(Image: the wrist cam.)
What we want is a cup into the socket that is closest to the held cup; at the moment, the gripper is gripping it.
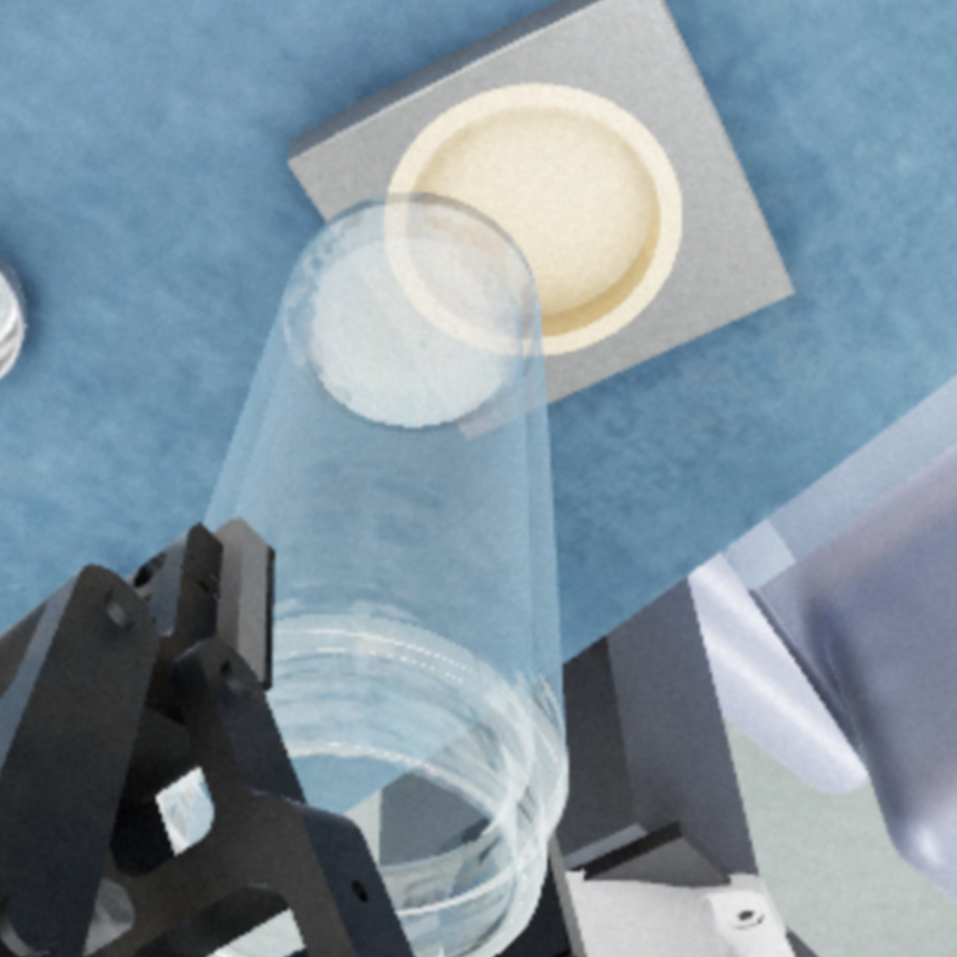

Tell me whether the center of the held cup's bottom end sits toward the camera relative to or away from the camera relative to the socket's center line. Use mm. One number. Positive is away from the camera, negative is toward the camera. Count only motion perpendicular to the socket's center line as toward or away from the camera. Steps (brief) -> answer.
Leading end at [413, 307], socket at [534, 226]
Gap along the axis ≈ 7.0 mm
Pushed straight in, it lands at [413, 295]
Its miss has a component of 58.1 px away from the camera
Scale that way ≈ 3.36 px/mm
Offset = 58.1 / 3.36 = 17.3 mm
Final answer: 17.3

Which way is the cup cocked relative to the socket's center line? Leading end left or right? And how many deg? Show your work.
Leading end at [413, 307]
50 mm back along its center line: [401, 400]
If it were straight, that would be at [412, 407]
The difference has a component of 10.4 px left
At about 4.31 px/mm, that's 10.4 / 4.31 = 2.4 mm
Its rear end leans asin(2.4 / 50) = 3° that way, so its leading end points right
Final answer: 3° right

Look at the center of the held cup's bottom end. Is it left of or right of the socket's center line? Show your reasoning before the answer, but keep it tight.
Leading end at [413, 307], socket at [534, 226]
Gap along the axis ≈ 7.0 mm
Pushed straight in, it lands at [413, 295]
Its miss has a component of 126.3 px left
Scale that way ≈ 3.75 px/mm
Offset = 126.3 / 3.75 = 33.7 mm
Final answer: left

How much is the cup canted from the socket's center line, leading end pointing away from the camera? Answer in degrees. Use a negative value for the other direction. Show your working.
If it were straight, the cup would be seen about 28° from end-on
It's seen about 26° from end-on
Its rear end leans 28 - 26 = 2° toward the camera, so its leading end points away from the camera
Final answer: 2
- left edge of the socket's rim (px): [406, 237]
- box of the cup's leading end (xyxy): [290, 190, 537, 413]
